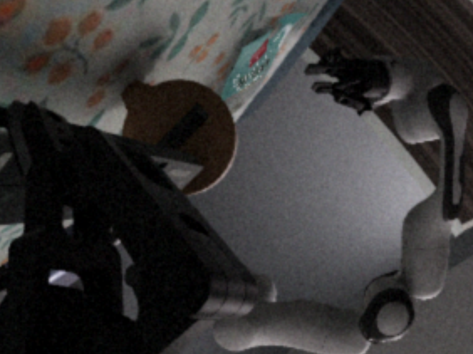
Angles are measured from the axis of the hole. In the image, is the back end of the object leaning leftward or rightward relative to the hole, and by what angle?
Leftward, 9°
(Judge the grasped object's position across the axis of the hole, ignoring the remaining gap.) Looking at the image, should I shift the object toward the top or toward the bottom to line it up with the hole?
Shift it toward the top of the image.
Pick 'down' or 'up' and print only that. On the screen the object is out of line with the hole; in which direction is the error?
down
